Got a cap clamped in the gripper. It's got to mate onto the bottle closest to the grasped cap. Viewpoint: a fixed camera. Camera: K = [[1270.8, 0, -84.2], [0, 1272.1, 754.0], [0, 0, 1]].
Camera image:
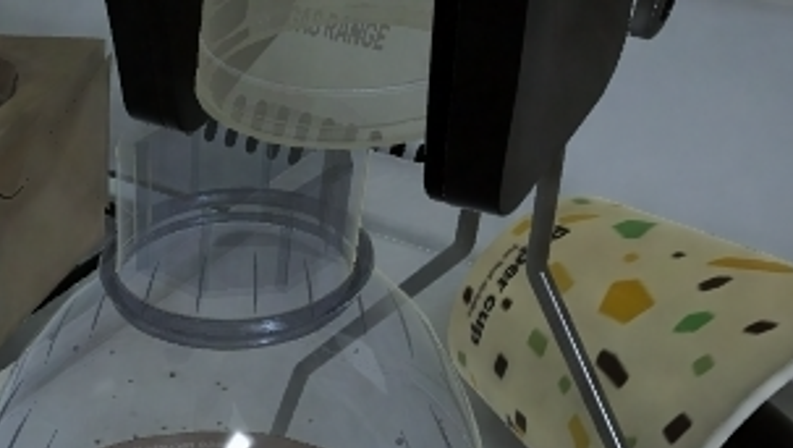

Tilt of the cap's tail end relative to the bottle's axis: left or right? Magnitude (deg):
0°
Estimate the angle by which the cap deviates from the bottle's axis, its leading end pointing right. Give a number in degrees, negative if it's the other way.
0
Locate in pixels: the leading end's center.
[345, 79]
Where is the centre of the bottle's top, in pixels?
[240, 153]
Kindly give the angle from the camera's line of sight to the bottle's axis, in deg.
64°
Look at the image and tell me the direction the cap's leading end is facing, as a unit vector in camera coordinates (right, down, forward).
[0.12, 0.63, 0.76]
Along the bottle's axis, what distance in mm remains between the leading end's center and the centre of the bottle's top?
7 mm
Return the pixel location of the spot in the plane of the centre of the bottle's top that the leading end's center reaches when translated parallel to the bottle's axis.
[336, 152]
